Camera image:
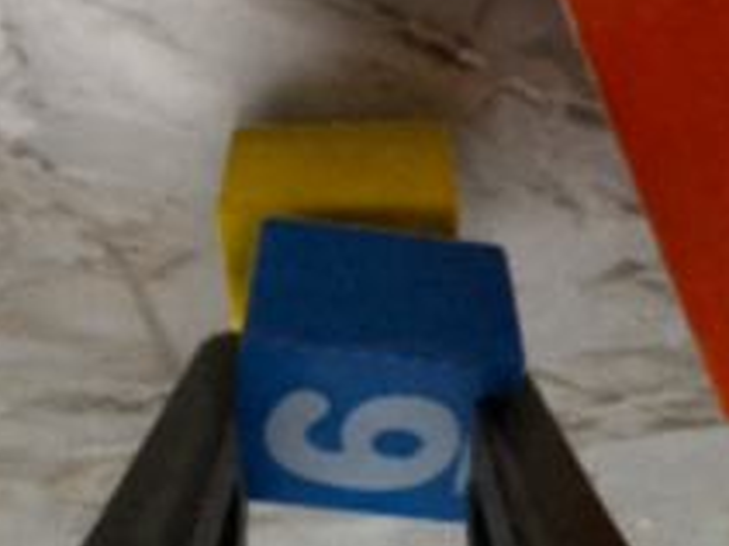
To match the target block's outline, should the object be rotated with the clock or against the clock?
against

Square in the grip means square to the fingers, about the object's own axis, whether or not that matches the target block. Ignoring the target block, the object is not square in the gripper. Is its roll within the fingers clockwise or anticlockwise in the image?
Clockwise

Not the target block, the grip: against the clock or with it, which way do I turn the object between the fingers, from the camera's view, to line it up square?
against

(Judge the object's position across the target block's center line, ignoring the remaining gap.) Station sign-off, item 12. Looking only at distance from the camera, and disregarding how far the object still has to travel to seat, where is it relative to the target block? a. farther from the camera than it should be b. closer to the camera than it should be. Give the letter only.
b

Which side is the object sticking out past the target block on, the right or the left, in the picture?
right
